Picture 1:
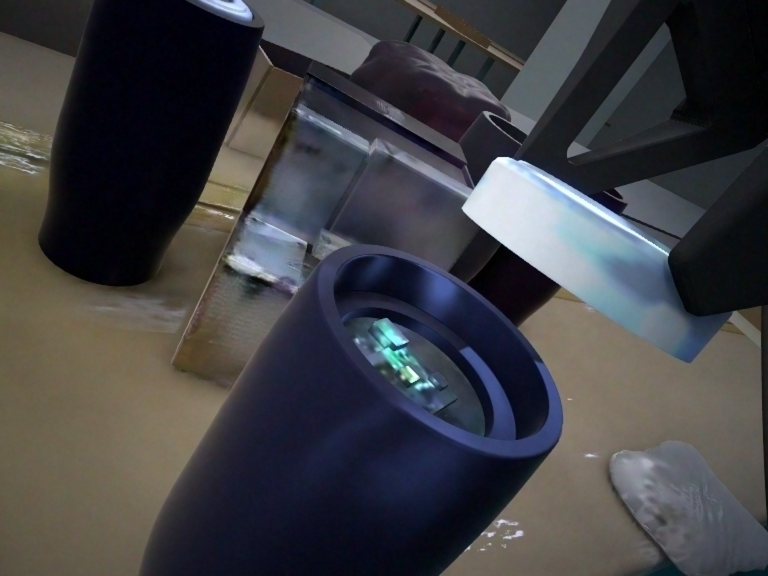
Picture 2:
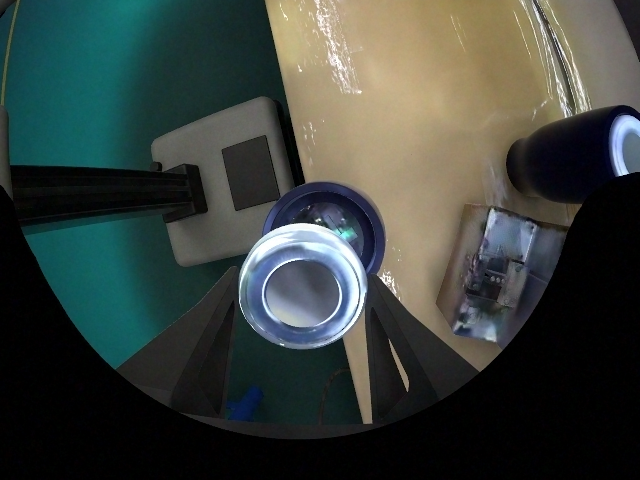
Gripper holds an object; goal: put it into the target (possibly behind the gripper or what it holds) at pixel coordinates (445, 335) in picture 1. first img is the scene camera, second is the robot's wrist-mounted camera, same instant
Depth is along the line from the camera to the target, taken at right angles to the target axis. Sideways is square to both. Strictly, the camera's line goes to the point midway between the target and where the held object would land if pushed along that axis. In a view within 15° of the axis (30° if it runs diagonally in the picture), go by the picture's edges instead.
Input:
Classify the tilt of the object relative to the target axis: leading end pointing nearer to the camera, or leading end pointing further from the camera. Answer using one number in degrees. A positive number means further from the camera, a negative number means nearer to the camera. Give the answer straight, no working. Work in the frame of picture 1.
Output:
-12
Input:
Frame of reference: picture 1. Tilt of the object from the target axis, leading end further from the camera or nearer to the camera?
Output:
nearer
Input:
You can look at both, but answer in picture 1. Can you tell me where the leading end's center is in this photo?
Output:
[570, 279]
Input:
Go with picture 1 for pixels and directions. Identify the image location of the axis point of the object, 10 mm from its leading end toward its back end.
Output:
[598, 243]
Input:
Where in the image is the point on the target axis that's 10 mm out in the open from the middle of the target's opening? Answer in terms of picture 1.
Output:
[468, 306]
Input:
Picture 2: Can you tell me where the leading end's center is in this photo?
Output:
[302, 283]
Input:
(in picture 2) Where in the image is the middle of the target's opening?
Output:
[321, 245]
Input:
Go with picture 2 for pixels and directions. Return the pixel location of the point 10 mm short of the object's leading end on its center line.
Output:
[302, 291]
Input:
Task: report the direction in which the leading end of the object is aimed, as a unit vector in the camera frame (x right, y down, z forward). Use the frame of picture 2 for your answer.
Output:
[-0.06, -0.25, 0.97]
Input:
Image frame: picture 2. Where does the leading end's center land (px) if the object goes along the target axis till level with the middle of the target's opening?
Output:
[311, 269]
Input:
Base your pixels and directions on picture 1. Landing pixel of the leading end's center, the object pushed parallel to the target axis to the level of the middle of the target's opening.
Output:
[496, 363]
